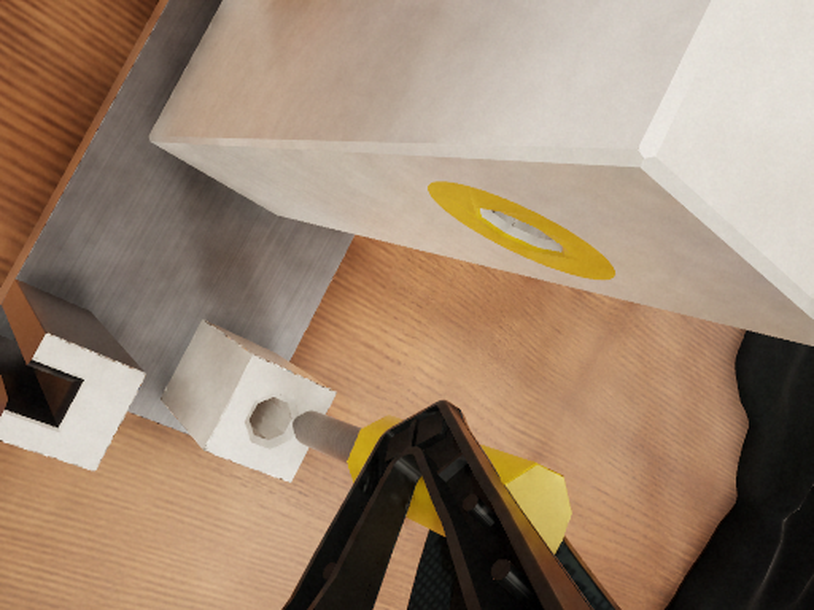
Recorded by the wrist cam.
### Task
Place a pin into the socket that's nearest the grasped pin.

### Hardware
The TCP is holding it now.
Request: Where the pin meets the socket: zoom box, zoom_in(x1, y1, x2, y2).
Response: zoom_in(200, 330, 380, 510)
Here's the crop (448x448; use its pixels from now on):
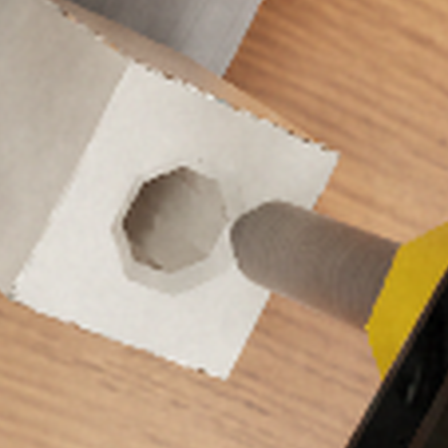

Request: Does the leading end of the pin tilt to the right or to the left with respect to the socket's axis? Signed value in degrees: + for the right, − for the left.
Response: -4

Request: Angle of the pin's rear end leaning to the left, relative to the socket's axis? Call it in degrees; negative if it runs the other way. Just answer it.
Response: -4

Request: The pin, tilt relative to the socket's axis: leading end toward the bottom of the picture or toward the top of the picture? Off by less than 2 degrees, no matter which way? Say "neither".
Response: Down

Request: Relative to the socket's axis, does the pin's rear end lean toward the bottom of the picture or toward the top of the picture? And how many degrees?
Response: Up, 7 degrees

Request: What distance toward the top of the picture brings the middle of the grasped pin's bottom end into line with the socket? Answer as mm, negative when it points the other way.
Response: 1.4

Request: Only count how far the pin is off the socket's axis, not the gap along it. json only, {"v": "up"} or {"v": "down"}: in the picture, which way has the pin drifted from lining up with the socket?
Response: {"v": "down"}
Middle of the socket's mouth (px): x=181, y=225
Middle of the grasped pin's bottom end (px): x=248, y=233
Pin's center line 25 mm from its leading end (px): x=385, y=289
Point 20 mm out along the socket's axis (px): x=268, y=298
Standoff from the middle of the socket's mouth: 1.7 mm
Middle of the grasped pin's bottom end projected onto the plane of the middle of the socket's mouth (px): x=241, y=227
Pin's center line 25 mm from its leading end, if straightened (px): x=366, y=327
